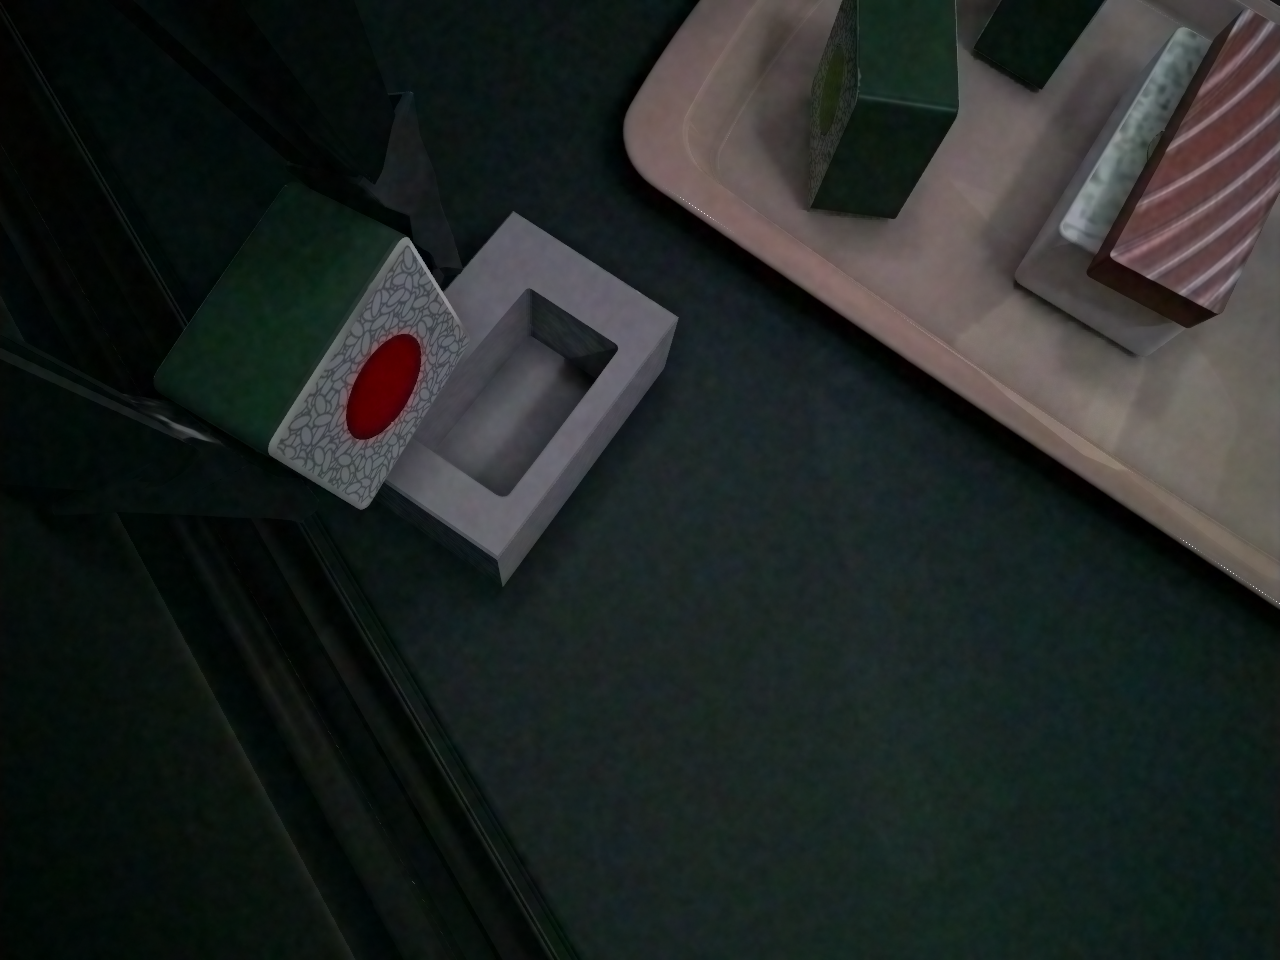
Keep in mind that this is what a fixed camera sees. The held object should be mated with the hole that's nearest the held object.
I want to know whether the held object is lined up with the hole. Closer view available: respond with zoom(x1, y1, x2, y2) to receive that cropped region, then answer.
zoom(0, 20, 760, 780)
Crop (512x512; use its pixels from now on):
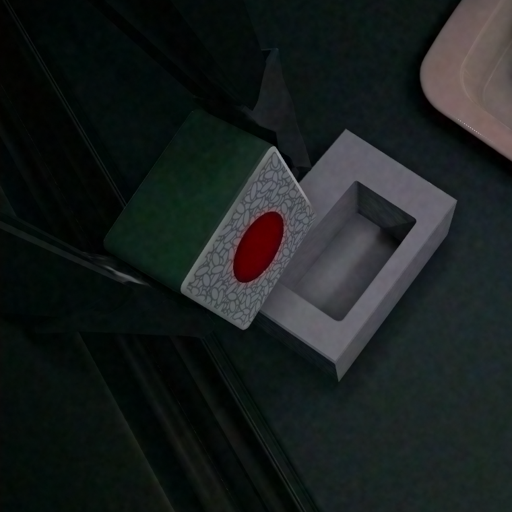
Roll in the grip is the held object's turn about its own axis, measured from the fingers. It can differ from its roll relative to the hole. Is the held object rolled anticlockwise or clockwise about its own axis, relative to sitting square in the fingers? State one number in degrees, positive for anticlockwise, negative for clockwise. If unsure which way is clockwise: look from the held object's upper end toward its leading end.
3
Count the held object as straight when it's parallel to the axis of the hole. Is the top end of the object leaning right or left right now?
Left
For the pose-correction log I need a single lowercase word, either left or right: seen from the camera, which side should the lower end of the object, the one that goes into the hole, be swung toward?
left
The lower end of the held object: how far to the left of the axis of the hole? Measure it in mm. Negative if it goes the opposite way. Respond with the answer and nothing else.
25.3
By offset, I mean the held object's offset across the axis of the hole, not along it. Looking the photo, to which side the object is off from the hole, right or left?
Left
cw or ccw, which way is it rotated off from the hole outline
ccw
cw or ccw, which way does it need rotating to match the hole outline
cw
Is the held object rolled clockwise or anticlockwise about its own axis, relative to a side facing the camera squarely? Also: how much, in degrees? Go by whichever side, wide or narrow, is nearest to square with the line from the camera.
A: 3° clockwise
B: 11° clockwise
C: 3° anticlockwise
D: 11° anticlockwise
D
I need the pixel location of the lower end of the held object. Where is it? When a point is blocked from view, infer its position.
(253, 256)
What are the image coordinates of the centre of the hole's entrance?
(347, 248)
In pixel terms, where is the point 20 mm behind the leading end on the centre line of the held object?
(220, 228)
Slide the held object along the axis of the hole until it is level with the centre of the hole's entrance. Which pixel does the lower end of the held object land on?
(256, 264)
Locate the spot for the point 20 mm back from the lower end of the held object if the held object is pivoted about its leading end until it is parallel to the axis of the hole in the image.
(239, 223)
